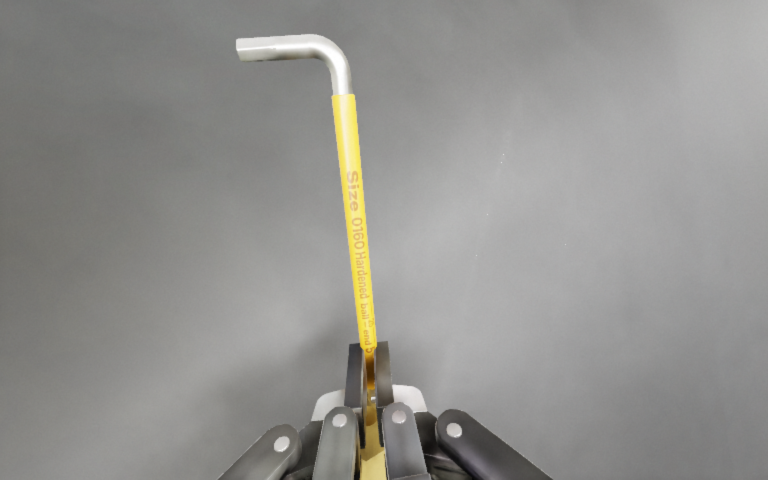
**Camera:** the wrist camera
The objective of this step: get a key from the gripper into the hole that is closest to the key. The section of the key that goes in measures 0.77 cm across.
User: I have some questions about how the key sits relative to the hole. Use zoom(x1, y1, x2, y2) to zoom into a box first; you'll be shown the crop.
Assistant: zoom(320, 330, 420, 430)
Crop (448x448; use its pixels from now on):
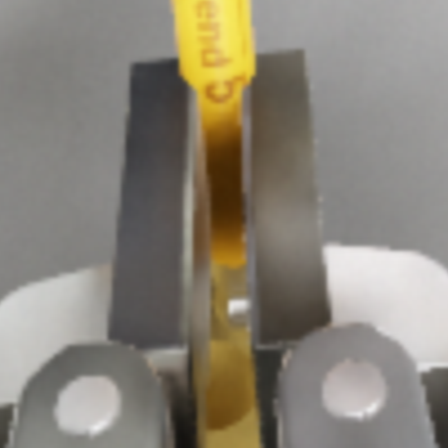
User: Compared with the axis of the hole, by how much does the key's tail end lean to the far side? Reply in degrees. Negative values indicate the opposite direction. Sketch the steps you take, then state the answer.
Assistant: If it were straight, the key would be seen about 41° from end-on
It's seen about 40° from end-on
Its tail end leans 41 - 40 = 1° to the near side, so its leading end points to the far side
=> -1
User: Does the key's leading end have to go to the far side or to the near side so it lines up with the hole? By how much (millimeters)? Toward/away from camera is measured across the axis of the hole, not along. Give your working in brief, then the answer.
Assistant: Leading end at (242,313), hole at (209,384)
Gap along the axis ≈ 1.2 mm
Pushed straight in, it lands at (242,321)
Its miss has a component of 62.0 px to the far side
Scale that way ≈ 7.83 px/mm
Offset = 62.0 / 7.83 = 7.9 mm
=> Near side, 7.9 mm
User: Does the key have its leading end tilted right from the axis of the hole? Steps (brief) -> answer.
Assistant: Leading end at (242,313)
30 mm back along its center line: (221,109)
If it were straight, that would be at (242,102)
The difference has a component of 21.1 px left
At about 9.48 px/mm, that's 21.1 / 9.48 = 2.2 mm
Its tail end leans asin(2.2 / 30) = 4° that way, so its leading end points right
=> Yes
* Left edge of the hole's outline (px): (157,386)
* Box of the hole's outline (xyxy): [158, 340, 259, 431]
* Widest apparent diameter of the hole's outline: 102 px
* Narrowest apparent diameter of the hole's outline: 90 px
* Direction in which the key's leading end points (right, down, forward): [0.06, 0.92, 0.39]
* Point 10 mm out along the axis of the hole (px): (208,316)
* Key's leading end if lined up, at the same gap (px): (208,376)
